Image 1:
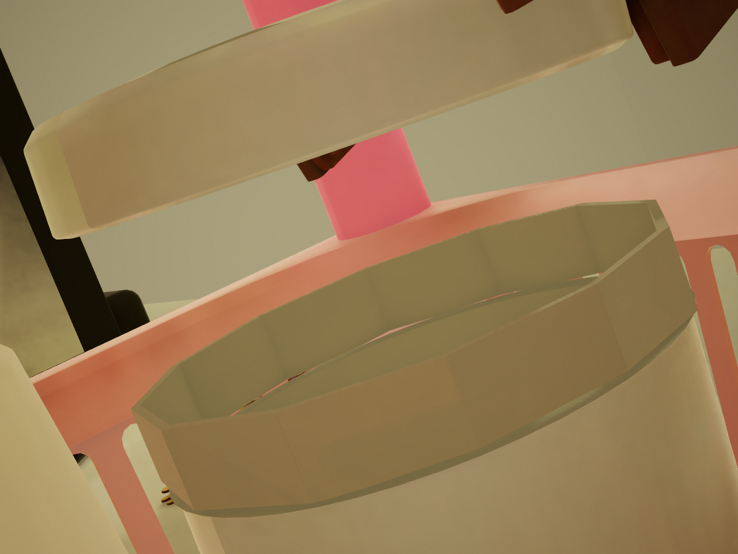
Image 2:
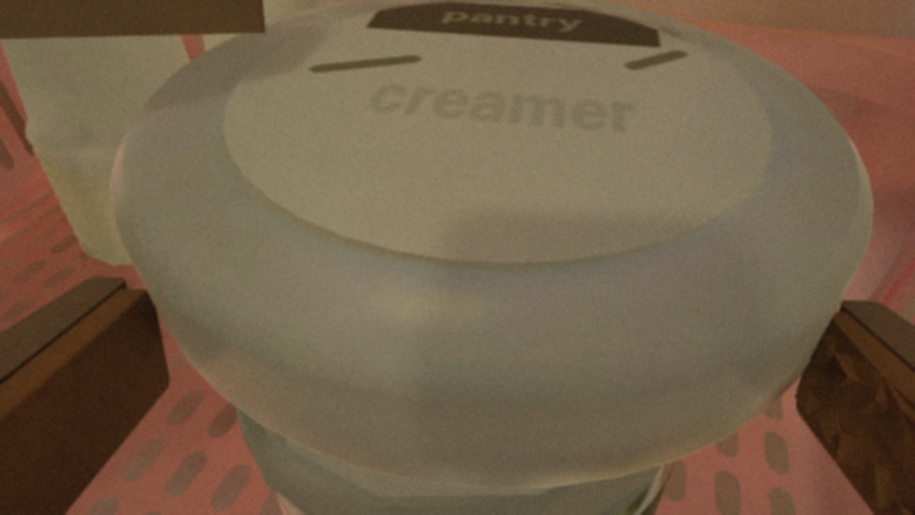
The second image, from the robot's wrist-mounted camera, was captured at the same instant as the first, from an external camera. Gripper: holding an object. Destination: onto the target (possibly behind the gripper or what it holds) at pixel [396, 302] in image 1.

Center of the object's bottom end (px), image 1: (344, 144)
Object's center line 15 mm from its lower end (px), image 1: (310, 46)
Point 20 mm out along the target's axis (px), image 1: (347, 173)
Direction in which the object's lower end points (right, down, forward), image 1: [0.33, 0.94, 0.12]
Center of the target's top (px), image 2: (456, 295)
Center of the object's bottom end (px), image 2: (486, 204)
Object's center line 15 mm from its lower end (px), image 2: (490, 108)
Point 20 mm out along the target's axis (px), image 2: (455, 198)
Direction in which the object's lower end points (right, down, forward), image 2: [0.00, 0.75, 0.66]
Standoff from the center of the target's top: 24 mm
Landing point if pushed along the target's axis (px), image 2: (483, 322)
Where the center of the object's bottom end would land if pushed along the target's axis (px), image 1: (400, 290)
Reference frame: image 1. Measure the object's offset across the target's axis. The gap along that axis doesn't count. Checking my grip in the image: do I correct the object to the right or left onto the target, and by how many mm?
Left, 1 mm
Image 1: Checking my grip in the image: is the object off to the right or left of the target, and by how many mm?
Right, 1 mm
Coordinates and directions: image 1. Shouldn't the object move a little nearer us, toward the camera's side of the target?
Yes
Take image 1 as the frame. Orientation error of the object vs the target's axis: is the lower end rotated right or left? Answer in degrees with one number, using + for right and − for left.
-2
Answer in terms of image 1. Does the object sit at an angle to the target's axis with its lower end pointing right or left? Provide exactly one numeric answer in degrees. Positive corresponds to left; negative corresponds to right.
+2
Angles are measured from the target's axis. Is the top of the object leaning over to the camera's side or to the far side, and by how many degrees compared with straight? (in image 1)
To the far side, 3 degrees.
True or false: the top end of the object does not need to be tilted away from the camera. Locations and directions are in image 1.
True
